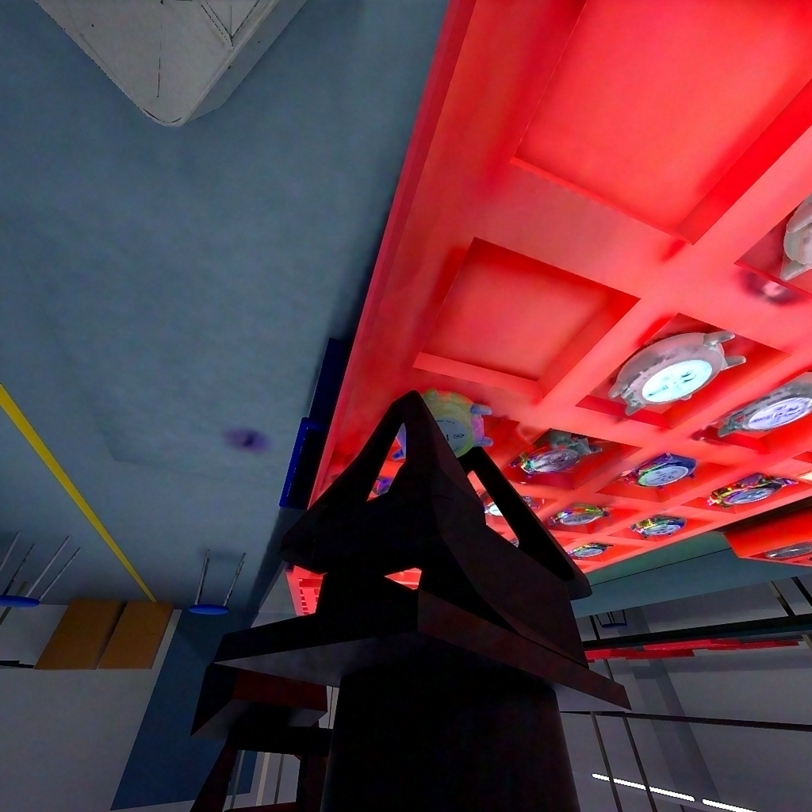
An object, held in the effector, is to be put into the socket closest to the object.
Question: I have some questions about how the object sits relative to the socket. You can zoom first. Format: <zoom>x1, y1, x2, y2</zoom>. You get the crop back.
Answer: <zoom>270, 250, 580, 560</zoom>
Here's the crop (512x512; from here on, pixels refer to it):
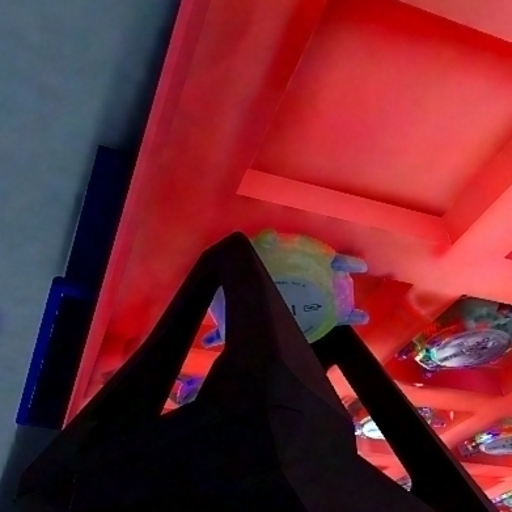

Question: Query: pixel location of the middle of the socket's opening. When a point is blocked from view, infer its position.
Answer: (281, 316)

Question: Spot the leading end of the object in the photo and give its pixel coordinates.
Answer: (276, 286)

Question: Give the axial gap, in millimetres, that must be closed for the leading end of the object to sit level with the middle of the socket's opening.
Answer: 4.8 mm

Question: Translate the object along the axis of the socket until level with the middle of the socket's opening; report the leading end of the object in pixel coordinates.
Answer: (275, 273)

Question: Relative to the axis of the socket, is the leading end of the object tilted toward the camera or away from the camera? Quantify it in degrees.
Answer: Away, 10°

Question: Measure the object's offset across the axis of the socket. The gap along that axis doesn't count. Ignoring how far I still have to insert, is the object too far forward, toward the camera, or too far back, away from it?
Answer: It's too far forward.

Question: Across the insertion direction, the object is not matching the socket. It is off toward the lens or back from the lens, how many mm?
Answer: Toward the lens, 23.6 mm.
